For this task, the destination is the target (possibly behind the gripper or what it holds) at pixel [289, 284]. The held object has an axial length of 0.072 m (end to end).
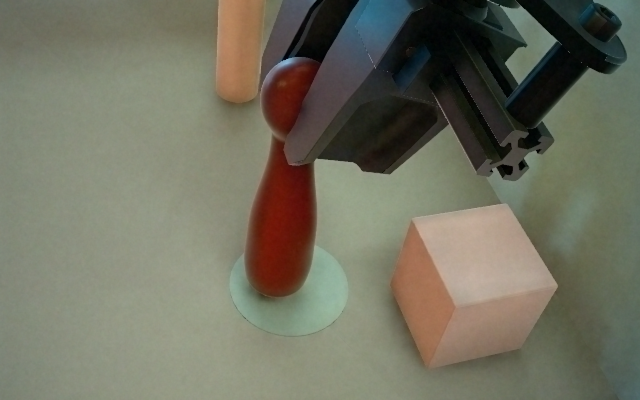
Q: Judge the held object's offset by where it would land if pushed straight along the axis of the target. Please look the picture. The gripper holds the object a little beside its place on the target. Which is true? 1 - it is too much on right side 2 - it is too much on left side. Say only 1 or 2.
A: 2
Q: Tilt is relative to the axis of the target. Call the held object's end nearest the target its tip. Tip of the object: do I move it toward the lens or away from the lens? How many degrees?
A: Away from the lens, 2°
